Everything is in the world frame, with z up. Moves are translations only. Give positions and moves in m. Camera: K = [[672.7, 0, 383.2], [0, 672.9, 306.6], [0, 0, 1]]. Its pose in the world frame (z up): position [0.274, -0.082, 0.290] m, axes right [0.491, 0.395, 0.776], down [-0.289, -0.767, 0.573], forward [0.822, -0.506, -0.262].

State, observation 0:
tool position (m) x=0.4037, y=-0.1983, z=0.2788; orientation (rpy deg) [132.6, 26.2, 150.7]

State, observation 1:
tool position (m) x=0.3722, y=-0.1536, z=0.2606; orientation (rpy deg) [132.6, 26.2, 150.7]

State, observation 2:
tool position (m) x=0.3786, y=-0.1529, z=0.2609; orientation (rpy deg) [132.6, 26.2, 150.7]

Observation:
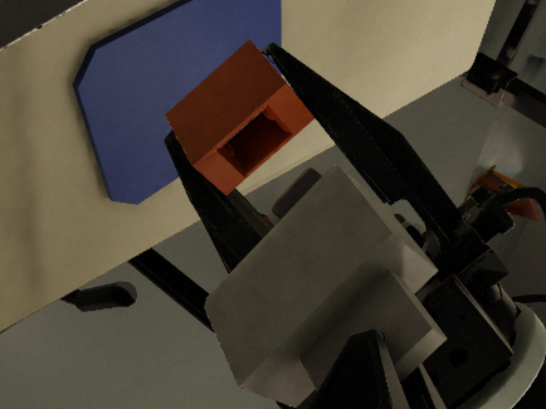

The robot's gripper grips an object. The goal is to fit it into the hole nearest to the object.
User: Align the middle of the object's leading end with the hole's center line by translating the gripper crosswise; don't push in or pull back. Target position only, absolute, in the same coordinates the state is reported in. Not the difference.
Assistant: x=0.3764, y=-0.1533, z=0.2597

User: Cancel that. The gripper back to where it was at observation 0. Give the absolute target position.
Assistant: x=0.4037, y=-0.1983, z=0.2788
